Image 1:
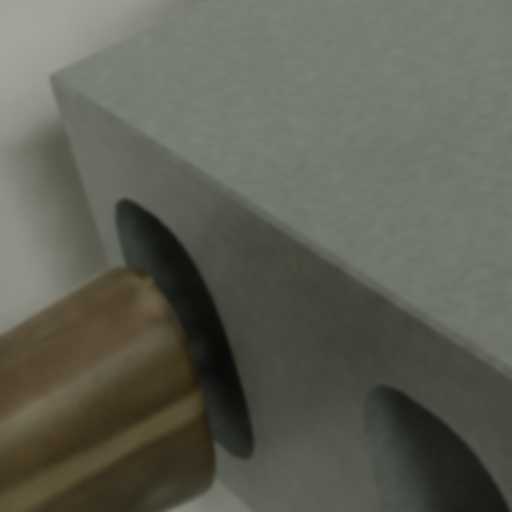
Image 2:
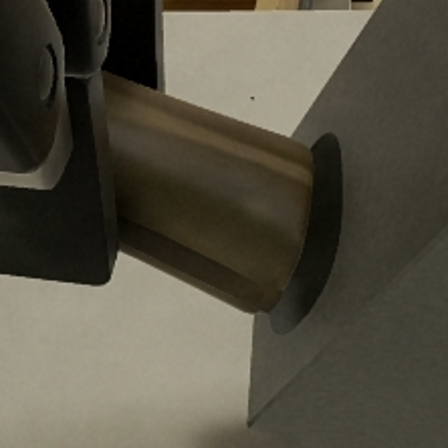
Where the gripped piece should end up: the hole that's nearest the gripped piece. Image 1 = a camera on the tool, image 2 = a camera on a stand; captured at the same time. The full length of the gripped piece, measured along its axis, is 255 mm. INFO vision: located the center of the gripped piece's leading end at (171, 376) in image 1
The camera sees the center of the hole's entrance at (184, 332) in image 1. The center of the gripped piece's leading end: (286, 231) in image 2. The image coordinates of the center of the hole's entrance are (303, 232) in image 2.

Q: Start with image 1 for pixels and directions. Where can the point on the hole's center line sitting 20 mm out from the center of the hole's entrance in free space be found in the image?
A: (48, 410)
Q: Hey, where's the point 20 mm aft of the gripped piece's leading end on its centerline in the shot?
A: (32, 448)
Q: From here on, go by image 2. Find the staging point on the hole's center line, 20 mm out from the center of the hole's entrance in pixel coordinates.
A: (196, 195)
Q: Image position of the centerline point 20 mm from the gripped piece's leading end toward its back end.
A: (177, 186)
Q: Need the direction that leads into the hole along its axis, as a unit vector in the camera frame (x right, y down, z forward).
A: [0.93, 0.29, 0.21]
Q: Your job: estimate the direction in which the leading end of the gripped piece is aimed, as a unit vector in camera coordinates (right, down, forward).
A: [0.92, 0.35, 0.18]
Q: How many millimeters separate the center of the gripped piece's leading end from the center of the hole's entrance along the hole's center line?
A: 4.3 mm
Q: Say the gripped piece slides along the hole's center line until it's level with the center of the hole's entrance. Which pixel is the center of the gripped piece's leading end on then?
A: (309, 239)
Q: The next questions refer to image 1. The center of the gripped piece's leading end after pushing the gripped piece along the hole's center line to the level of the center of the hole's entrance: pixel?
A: (199, 359)
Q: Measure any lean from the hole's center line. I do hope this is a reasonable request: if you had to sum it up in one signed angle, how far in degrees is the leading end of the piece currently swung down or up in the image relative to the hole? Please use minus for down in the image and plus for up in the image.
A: -3°
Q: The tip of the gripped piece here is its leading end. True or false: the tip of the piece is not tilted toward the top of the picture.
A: True
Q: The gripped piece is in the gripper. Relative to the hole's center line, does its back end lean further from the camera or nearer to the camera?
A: nearer
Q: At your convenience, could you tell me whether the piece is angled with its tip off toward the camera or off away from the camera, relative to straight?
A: Away
